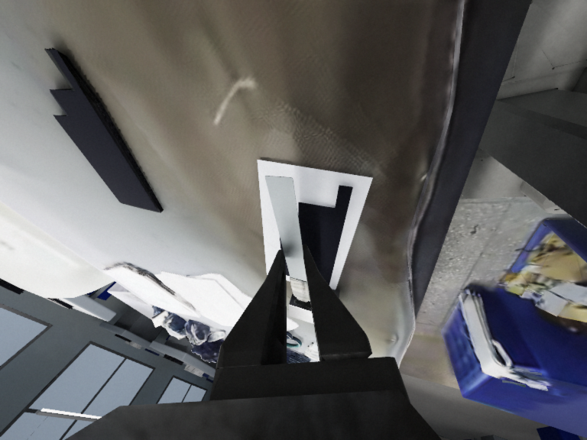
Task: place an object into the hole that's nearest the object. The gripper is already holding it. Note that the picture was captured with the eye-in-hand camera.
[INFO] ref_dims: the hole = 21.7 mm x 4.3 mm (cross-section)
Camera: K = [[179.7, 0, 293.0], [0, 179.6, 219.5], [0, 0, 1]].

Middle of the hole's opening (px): [304, 304]
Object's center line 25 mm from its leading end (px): [300, 288]
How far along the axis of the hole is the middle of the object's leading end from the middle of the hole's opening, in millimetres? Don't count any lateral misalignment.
Can't tell exactly from this far: roughly 0 to 19 mm. A closer look would help.
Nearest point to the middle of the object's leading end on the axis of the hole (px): [304, 300]
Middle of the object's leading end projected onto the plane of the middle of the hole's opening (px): [302, 303]
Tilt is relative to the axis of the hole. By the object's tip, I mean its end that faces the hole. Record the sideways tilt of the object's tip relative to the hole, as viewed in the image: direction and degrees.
Right, 7°
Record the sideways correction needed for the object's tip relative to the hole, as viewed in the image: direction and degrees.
Left, 7°
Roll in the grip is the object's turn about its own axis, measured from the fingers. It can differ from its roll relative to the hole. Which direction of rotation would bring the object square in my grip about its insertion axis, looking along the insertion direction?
Counterclockwise
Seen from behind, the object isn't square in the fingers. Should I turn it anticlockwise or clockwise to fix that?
anticlockwise
